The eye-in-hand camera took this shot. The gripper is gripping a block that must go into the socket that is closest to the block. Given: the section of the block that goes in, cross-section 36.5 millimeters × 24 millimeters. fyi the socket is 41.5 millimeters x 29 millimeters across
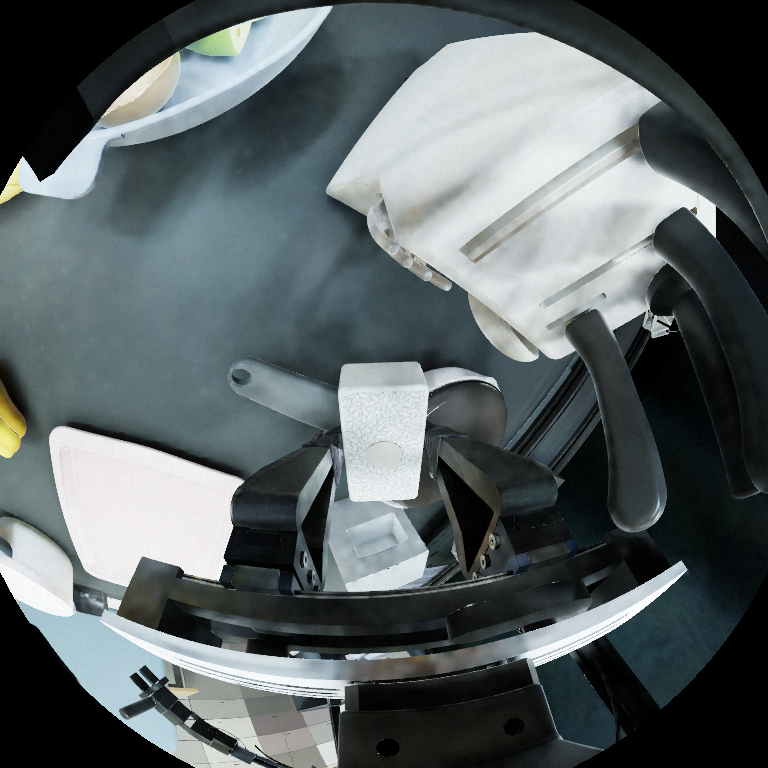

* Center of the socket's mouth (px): (377, 534)
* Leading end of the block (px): (382, 485)
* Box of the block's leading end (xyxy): [351, 469, 416, 503]
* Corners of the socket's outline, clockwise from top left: (345, 529), (393, 511), (409, 539), (358, 559)
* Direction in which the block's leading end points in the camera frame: [0.01, 0.87, 0.50]
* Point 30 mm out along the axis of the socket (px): (375, 515)
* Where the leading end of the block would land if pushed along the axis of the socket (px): (385, 544)
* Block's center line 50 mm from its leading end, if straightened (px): (380, 418)

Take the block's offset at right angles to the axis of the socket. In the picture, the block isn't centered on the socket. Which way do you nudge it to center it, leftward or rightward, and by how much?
Leftward, 5.8 mm

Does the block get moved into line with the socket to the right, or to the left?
left

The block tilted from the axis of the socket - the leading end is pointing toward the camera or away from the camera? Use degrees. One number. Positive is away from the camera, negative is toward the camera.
-3

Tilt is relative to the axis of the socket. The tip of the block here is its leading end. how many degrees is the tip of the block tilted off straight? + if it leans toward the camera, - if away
+3°

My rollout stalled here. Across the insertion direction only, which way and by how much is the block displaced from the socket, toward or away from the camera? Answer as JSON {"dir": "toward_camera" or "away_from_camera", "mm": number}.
{"dir": "toward_camera", "mm": 8.6}

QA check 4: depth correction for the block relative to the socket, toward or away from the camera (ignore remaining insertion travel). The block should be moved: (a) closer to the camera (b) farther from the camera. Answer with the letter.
b

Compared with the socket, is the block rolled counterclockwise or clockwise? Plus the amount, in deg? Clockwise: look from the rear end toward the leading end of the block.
Clockwise, 21°
